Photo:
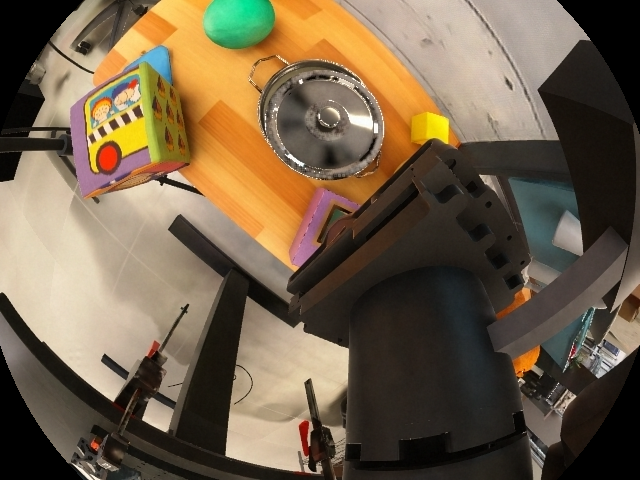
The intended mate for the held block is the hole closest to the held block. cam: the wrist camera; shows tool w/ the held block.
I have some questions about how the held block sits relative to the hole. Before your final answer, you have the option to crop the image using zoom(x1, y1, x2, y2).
zoom(300, 180, 400, 280)
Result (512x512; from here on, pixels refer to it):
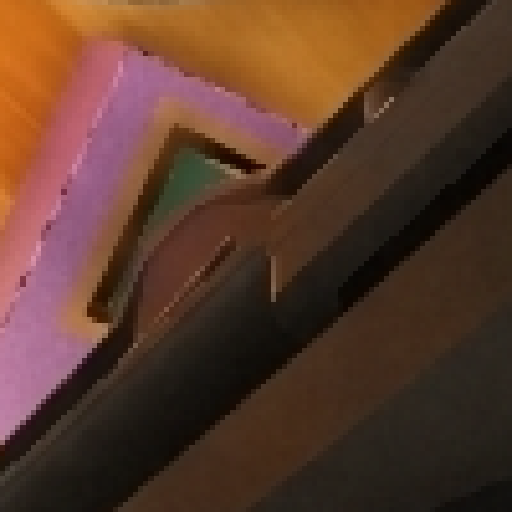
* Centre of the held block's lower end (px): (221, 259)
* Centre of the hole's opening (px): (220, 259)
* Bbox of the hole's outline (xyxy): [83, 121, 350, 387]
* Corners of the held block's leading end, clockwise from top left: (182, 145), (331, 214), (257, 366), (107, 307)
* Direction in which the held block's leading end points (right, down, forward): [-0.19, -0.28, 0.94]
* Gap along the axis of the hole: 0.1 cm
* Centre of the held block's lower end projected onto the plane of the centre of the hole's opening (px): (219, 258)

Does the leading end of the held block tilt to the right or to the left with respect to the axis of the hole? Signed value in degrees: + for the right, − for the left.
0.2

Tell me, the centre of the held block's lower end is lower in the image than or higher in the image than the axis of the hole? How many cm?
0.0 cm
